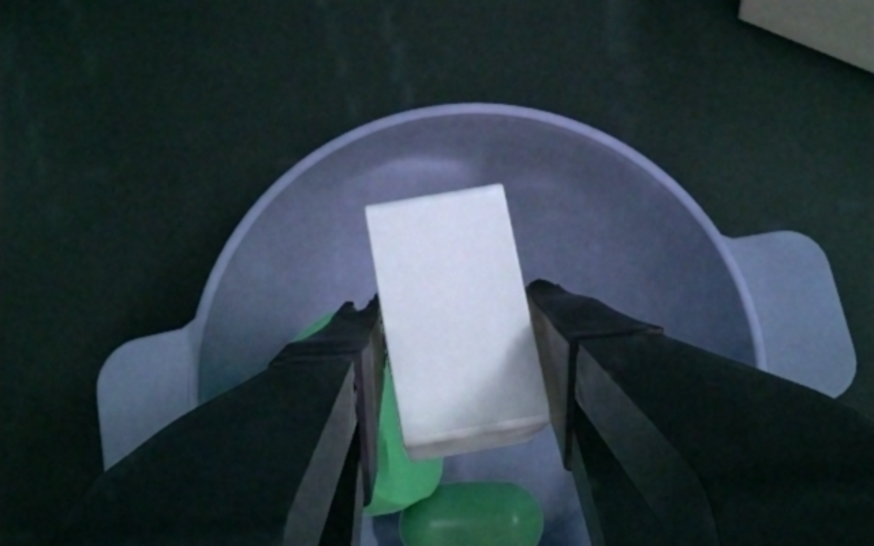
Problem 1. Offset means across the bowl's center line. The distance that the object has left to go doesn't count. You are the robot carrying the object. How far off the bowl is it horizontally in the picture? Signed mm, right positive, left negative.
-6.1 mm

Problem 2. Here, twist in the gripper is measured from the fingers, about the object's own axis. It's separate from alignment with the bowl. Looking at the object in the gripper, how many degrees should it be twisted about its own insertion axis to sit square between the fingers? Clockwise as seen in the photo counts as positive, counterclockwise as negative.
6.5°

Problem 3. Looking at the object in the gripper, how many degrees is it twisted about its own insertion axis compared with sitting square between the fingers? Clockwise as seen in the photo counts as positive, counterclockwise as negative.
-6.5°

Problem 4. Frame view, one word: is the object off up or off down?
down

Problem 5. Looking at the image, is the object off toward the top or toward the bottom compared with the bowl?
It's off toward the bottom of the image.
